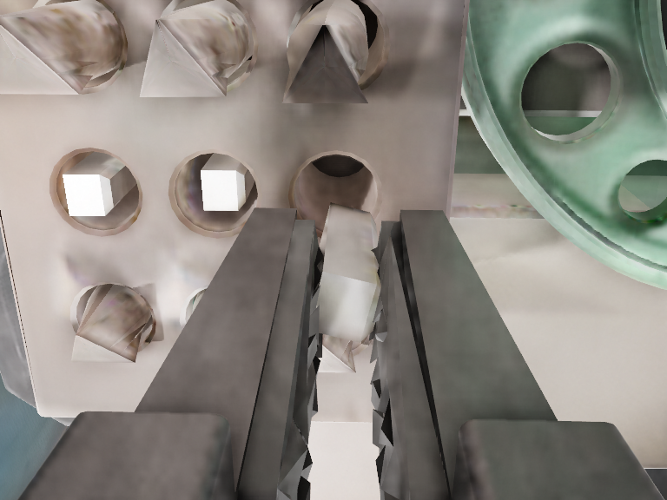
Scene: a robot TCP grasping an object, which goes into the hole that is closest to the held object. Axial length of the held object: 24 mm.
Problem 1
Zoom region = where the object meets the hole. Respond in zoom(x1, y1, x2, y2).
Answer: zoom(220, 70, 480, 330)
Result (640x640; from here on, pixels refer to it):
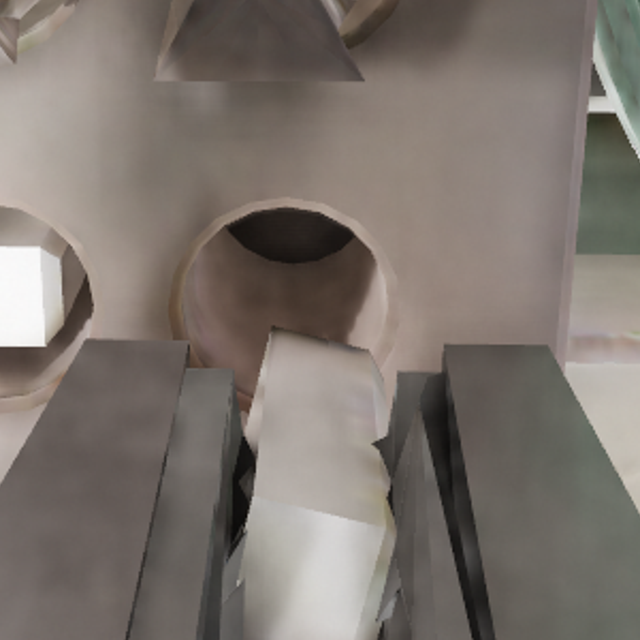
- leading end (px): (315, 395)
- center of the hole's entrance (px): (284, 310)
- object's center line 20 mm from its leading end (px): (312, 550)
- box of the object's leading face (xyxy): [243, 325, 388, 464]
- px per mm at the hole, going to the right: 17.5
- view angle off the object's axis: 17.5 degrees
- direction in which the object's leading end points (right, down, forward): [0.03, -0.33, 0.94]
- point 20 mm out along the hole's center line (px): (274, 450)
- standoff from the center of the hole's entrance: 12 mm
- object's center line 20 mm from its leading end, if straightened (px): (313, 582)
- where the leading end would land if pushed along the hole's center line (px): (316, 318)
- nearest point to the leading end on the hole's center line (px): (279, 386)
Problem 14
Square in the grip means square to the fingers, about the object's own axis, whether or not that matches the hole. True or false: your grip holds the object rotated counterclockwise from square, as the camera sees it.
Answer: False
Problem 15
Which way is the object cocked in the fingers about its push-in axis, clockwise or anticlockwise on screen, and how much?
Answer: clockwise, 13.5°
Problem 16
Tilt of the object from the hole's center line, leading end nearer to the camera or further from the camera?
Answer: further
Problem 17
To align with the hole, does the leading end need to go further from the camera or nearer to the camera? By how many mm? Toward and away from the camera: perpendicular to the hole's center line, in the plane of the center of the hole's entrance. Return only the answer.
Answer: 0 mm
